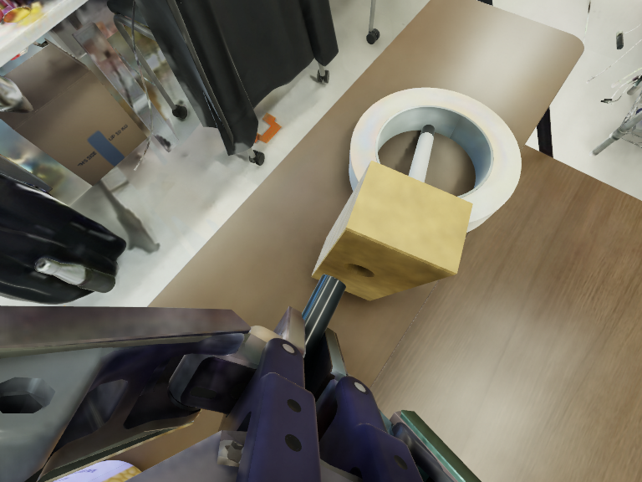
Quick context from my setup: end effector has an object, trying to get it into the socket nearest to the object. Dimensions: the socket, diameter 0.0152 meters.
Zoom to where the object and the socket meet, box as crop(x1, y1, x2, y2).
crop(240, 220, 410, 390)
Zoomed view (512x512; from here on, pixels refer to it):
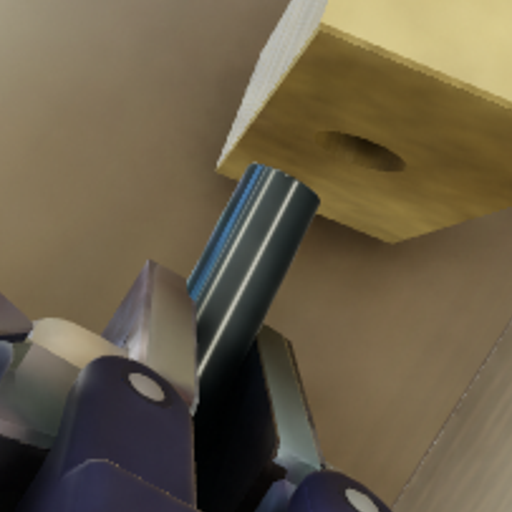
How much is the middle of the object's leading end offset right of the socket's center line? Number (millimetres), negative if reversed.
-9.1
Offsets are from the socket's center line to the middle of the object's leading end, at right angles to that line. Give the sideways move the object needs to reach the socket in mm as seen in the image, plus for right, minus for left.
+9.1 mm
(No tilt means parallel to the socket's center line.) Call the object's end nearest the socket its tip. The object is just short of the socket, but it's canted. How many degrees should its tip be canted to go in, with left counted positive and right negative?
+6°
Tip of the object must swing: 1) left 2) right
1
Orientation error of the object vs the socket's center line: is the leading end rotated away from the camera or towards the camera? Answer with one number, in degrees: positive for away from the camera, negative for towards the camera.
2
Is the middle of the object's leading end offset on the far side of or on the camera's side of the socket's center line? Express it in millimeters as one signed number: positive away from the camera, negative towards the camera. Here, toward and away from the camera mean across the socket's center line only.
-5.4
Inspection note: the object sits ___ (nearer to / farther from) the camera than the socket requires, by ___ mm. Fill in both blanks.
Nearer to, 5.4 mm
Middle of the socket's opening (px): [359, 152]
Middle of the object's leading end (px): [284, 183]
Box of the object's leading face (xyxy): [248, 162, 321, 203]
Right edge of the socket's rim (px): [406, 169]
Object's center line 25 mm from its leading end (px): [205, 341]
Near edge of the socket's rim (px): [365, 139]
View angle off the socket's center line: 74°
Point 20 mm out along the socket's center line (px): [317, 275]
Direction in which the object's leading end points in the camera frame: [0.45, -0.83, 0.34]
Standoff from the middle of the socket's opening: 10.0 mm
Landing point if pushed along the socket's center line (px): [306, 122]
